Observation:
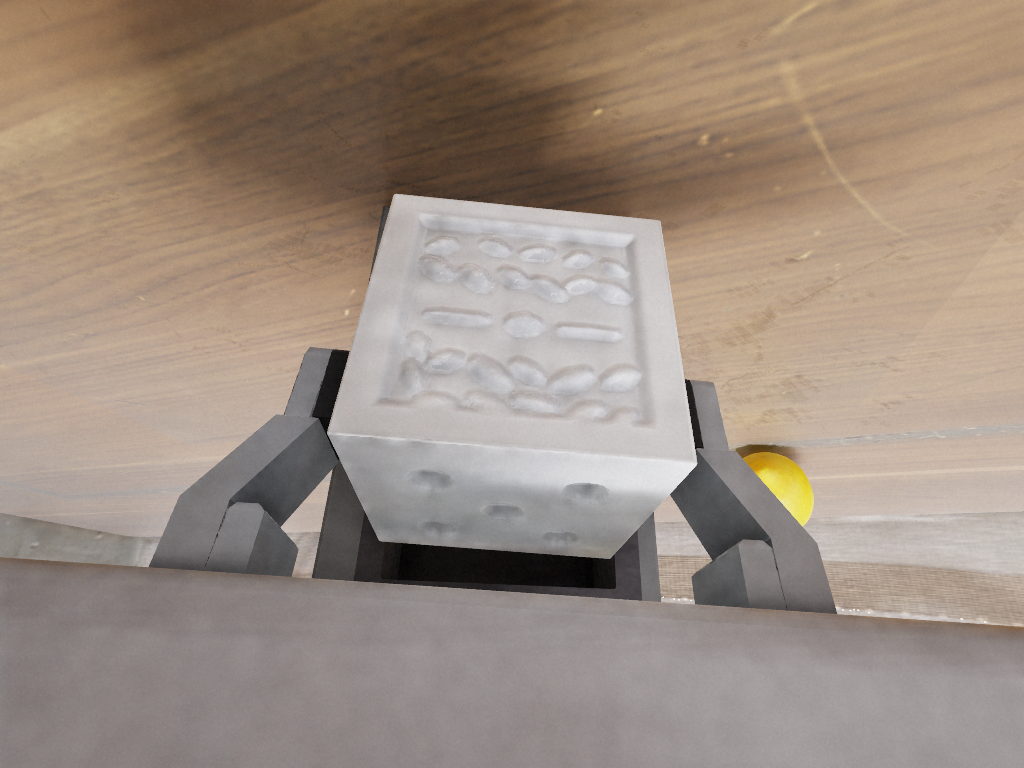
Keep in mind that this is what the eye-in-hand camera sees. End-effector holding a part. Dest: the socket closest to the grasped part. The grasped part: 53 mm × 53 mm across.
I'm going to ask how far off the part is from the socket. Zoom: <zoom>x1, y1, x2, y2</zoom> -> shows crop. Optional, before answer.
<zoom>220, 190, 760, 730</zoom>
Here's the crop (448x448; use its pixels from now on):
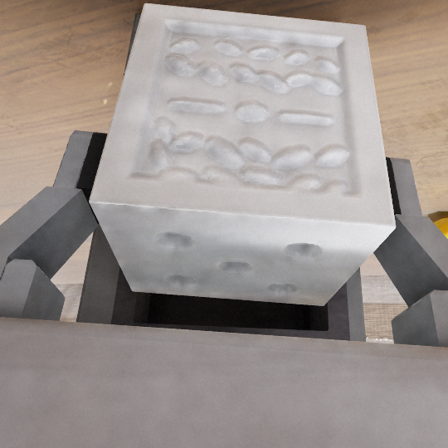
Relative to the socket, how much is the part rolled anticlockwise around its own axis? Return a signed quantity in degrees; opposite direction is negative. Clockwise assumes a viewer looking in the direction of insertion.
-2
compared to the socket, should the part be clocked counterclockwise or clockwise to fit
counterclockwise
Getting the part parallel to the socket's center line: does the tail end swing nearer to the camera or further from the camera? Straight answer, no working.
nearer
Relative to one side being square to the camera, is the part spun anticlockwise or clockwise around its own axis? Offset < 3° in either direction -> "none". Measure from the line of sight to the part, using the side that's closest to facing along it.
anticlockwise
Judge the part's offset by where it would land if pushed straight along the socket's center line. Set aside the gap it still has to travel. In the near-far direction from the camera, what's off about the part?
It's too far from the camera.
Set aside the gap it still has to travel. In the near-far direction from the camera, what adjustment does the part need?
Move it nearer the camera.
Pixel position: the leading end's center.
(234, 212)
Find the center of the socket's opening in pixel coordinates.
(235, 231)
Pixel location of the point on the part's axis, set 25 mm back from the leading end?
(240, 169)
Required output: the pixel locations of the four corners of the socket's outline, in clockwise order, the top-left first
(157, 147), (320, 157), (328, 331), (132, 322)
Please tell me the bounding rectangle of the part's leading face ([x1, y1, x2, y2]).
[131, 134, 324, 306]
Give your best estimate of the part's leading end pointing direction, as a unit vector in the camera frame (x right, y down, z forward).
[-0.08, 0.54, 0.84]
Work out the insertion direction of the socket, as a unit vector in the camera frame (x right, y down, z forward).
[-0.06, 0.44, 0.90]
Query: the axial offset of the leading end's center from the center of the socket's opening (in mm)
11.8
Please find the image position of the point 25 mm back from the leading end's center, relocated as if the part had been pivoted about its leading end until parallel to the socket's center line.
(238, 179)
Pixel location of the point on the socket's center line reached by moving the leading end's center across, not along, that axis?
(237, 220)
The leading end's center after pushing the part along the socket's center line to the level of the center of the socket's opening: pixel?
(233, 223)
